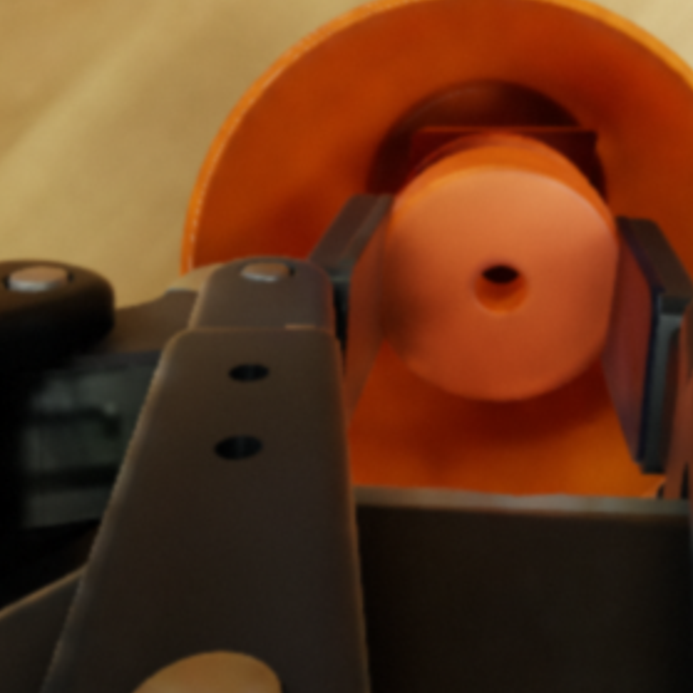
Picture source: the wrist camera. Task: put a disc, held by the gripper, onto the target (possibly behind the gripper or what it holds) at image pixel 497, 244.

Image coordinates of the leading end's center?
(500, 261)
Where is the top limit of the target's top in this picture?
(496, 133)
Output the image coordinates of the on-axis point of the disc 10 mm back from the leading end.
(501, 289)
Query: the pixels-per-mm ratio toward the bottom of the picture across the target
5.9
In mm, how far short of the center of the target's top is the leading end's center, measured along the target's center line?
Hard to tell from nearly end-on: about 9 to 25 mm. A side view would settle it.
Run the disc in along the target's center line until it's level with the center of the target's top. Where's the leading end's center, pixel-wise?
(499, 245)
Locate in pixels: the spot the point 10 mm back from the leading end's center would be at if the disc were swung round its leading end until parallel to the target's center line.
(502, 276)
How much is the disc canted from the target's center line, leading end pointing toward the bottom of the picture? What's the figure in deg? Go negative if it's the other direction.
-11
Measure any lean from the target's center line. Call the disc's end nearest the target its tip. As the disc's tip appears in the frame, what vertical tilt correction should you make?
Tip tilted down
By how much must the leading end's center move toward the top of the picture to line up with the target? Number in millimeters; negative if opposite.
0.1
